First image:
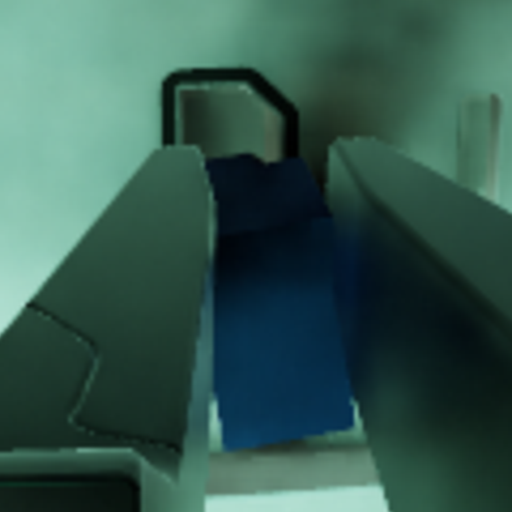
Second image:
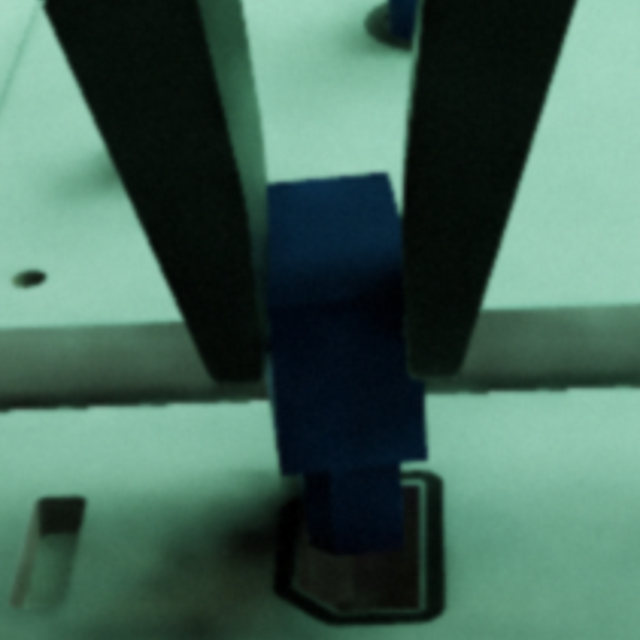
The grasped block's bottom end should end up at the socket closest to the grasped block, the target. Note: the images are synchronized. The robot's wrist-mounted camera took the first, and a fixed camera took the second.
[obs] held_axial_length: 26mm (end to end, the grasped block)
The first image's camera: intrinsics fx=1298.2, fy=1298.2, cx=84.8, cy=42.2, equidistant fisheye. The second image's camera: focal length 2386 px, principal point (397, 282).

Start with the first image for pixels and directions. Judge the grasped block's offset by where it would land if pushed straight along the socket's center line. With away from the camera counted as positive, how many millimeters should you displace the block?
-6.2 mm
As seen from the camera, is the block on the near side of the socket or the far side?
far
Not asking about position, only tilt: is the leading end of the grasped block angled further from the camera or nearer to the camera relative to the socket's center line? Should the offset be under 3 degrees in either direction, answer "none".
none
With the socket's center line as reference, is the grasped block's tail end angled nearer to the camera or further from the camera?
nearer
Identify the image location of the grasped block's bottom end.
(243, 228)
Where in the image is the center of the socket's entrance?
(230, 172)
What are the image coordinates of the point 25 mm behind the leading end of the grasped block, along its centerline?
(275, 333)
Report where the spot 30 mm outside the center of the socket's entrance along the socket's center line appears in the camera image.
(271, 300)
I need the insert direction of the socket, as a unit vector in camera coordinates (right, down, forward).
[-0.01, -0.26, 0.97]
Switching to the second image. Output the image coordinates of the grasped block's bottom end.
(347, 498)
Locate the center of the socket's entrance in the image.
(360, 545)
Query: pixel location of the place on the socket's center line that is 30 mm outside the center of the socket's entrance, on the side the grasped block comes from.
(339, 232)
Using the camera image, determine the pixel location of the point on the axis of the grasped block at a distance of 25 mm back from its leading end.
(331, 248)
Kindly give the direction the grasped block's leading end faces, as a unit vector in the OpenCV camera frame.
[0.04, 0.87, 0.50]
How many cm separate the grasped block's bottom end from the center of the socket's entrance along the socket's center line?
0.08 cm
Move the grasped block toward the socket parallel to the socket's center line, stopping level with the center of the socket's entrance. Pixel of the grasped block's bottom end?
(347, 505)
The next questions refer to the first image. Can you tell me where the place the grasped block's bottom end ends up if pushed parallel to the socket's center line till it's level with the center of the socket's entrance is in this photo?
(242, 225)
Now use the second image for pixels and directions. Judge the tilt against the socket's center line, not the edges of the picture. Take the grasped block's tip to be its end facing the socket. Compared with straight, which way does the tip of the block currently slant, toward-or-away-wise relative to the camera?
Away from the camera
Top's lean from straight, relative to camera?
1.6° toward the camera.
